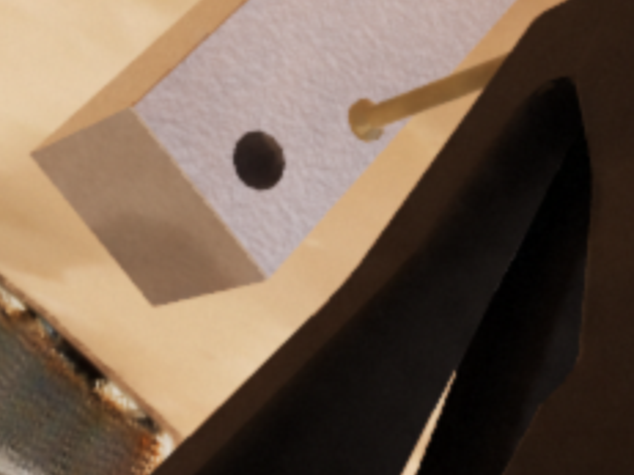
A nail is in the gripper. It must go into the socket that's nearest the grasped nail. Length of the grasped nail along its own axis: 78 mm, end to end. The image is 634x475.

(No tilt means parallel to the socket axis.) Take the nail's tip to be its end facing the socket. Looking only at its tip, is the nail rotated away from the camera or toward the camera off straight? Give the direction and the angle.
Toward the camera, 8.1°
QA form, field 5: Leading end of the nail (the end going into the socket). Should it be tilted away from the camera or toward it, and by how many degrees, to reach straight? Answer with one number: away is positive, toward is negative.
8.1°
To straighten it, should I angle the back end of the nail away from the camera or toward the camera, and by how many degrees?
Toward the camera, 8.1 degrees
